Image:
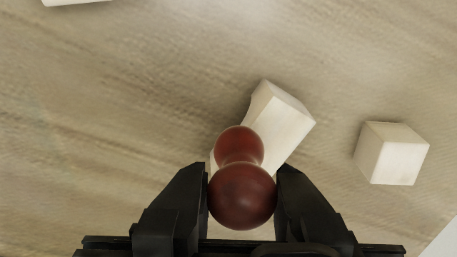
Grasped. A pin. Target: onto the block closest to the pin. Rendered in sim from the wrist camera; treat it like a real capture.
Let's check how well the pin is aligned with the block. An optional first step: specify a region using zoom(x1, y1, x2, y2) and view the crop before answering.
zoom(150, 0, 400, 250)
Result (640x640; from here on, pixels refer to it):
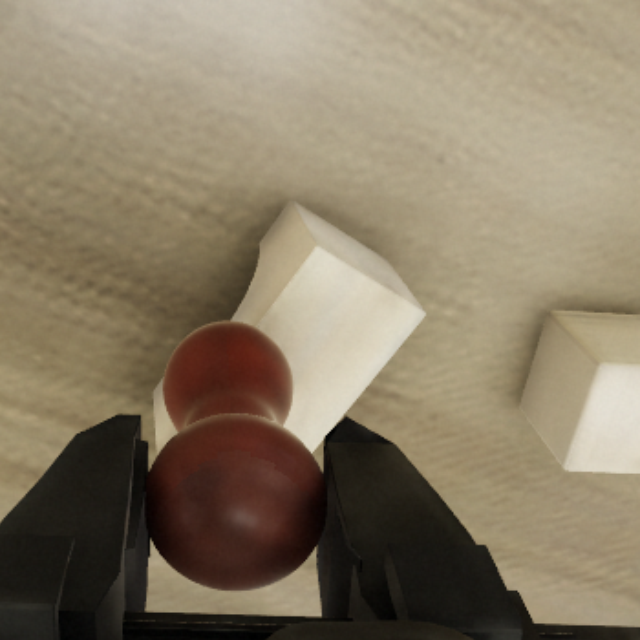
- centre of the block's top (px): [288, 390]
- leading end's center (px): [227, 372]
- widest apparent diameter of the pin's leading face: 116 px
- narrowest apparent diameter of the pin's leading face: 105 px
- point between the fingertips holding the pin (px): [233, 476]
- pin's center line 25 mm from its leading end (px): [230, 432]
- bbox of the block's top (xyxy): [155, 244, 428, 514]
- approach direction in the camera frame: [-0.08, -0.45, 0.89]
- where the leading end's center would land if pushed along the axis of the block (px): [223, 355]
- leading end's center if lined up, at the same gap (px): [294, 408]
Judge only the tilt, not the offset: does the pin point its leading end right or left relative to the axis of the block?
right
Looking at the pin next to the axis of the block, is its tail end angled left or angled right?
left
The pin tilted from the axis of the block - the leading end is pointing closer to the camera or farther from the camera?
farther
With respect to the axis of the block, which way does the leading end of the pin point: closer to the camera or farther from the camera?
farther
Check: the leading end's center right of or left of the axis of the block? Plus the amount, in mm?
11.2 mm left
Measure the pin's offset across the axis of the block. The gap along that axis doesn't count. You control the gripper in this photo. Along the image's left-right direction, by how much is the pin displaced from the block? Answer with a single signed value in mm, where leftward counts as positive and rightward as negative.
+11.2 mm
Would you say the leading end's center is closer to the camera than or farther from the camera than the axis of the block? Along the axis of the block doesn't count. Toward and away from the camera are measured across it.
closer
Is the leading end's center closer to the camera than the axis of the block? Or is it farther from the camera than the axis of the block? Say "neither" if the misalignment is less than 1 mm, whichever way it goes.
closer
